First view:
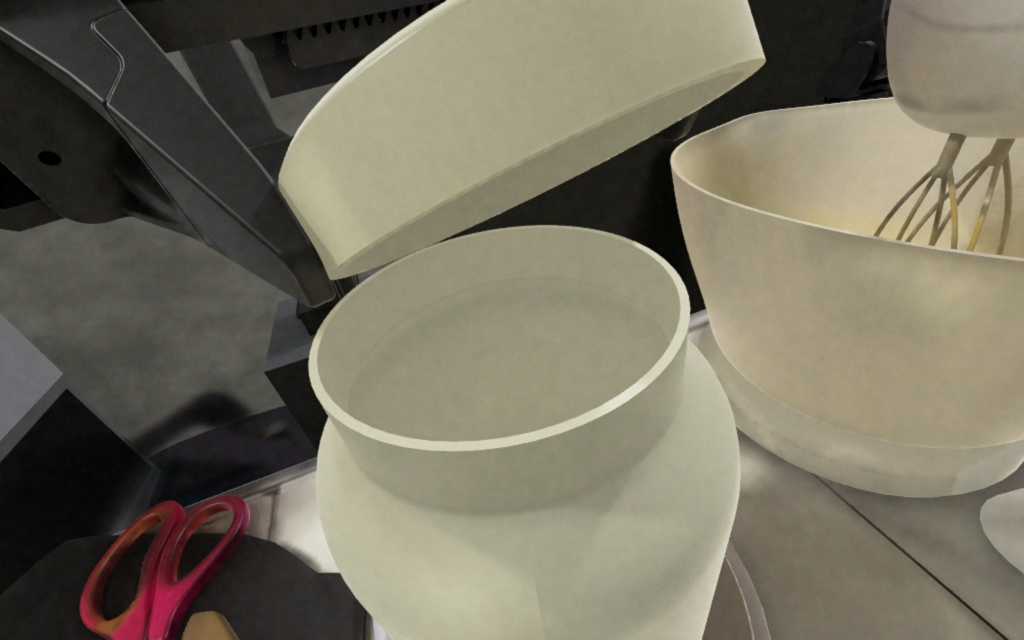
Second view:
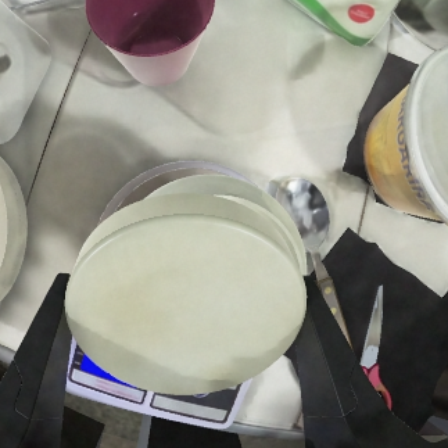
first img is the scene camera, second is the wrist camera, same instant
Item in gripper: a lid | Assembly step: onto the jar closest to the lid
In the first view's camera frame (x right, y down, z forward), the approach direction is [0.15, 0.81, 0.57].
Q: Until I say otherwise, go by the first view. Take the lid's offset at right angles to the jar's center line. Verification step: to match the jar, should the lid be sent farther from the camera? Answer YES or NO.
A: NO
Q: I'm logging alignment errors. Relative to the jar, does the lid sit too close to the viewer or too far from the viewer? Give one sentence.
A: It sits too far from the viewer.
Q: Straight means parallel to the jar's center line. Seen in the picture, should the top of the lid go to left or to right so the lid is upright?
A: right
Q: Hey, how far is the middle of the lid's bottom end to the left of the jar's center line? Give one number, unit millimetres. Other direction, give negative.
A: -10.4
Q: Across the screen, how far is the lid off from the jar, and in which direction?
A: 10.4 mm to the right
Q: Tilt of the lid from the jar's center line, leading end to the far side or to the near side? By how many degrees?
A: Near side, 23°
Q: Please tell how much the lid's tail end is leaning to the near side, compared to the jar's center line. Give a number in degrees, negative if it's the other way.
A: -23
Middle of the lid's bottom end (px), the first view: [529, 188]
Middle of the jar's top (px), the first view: [493, 299]
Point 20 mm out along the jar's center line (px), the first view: [472, 201]
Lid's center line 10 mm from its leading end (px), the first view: [506, 136]
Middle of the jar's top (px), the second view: [217, 285]
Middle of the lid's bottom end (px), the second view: [185, 295]
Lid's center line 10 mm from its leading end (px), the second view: [186, 313]
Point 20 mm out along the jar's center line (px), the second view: [222, 294]
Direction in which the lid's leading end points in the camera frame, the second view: [-0.04, -0.26, 0.96]
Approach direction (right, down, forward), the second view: [-0.03, 0.21, 0.98]
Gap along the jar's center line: 18.1 mm
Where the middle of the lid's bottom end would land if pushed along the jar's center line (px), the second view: [184, 286]
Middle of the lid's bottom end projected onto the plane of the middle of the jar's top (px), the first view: [540, 272]
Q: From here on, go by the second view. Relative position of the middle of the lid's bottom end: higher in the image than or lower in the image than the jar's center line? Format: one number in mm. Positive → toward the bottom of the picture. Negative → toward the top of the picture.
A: 0.4
